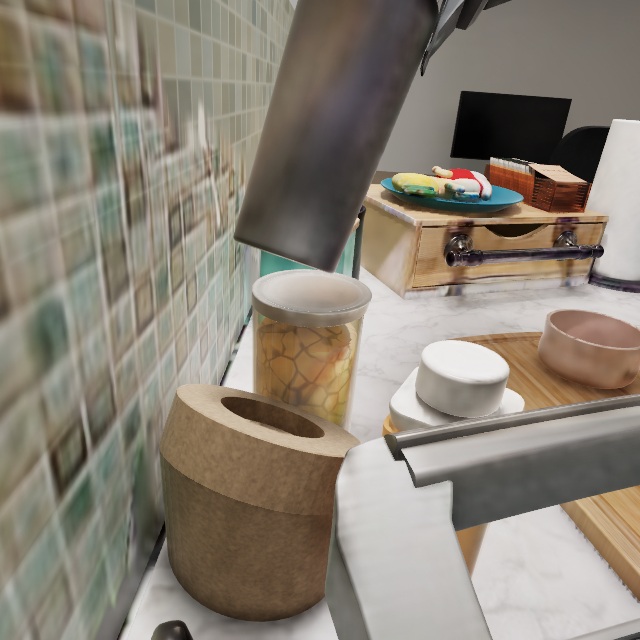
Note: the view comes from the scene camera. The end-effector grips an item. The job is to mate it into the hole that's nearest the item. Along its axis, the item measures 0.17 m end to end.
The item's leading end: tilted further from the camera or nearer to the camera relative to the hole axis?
Further

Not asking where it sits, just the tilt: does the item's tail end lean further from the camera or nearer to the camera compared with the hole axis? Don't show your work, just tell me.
Nearer

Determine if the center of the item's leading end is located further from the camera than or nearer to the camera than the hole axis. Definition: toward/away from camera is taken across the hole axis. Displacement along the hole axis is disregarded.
Nearer

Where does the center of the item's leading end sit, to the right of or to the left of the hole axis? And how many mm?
Left, 27.2 mm

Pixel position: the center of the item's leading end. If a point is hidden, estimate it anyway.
(283, 257)

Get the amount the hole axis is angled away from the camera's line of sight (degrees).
78 degrees

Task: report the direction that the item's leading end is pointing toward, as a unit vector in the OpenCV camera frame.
[-0.32, 0.94, 0.08]

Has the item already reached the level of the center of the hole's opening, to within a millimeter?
No

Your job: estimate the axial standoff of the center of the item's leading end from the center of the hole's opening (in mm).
103.7 mm

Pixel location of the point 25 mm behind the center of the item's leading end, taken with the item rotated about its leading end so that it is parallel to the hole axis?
(295, 221)

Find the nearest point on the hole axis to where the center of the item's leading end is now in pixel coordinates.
(321, 272)

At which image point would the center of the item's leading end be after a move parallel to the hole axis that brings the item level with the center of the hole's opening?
(233, 407)

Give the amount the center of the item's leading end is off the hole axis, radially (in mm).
30.1 mm
